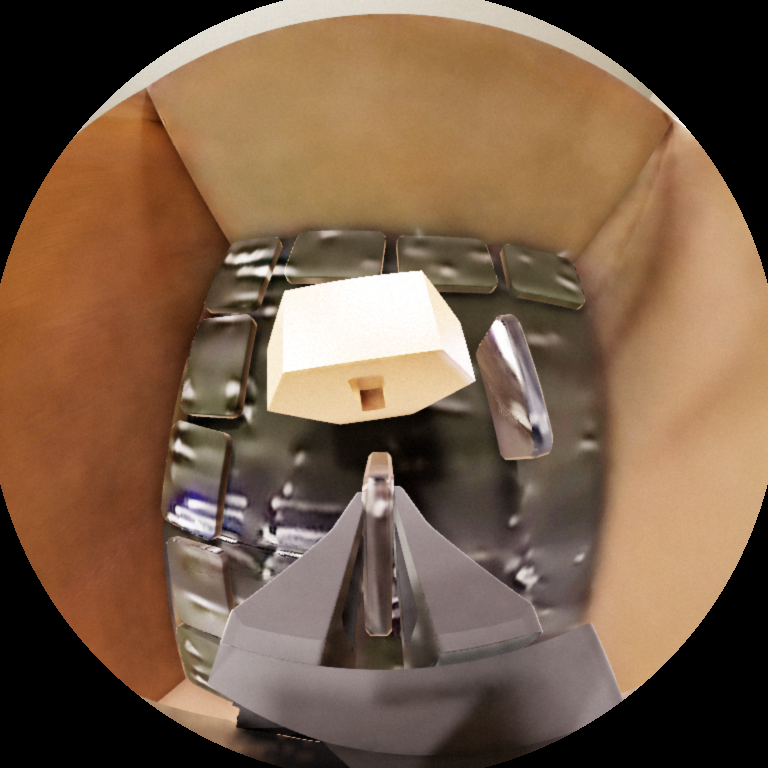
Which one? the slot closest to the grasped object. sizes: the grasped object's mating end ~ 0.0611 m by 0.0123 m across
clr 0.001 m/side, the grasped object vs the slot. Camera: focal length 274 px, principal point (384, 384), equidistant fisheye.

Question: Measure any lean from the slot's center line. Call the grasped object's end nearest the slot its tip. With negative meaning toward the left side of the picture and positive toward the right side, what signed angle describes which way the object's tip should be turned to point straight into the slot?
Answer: -8°
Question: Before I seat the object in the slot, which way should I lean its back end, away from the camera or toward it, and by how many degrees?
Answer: Toward the camera, by 14 degrees.
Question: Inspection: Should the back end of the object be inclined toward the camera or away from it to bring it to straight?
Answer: The back end should be inclined 14° toward the camera.
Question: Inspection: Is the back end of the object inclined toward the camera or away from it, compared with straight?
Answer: The back end is inclined 14° away from the camera.
